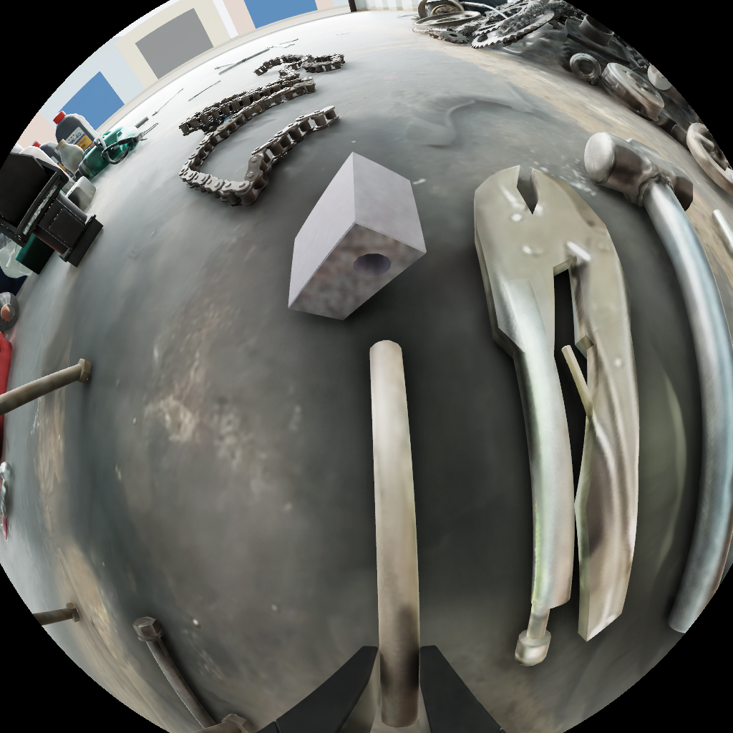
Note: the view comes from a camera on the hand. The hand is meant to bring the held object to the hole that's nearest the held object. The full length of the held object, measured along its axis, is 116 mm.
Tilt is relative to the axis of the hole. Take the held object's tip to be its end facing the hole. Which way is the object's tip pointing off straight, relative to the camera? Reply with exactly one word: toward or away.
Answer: away
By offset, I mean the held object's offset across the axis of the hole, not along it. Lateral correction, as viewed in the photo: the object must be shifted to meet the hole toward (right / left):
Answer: Left
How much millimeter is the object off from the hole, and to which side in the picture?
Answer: 2.0 mm to the right
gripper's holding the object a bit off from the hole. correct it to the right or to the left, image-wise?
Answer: to the left
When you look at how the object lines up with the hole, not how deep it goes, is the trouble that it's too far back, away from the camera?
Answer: Yes
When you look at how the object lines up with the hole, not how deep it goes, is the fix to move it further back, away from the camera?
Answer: No
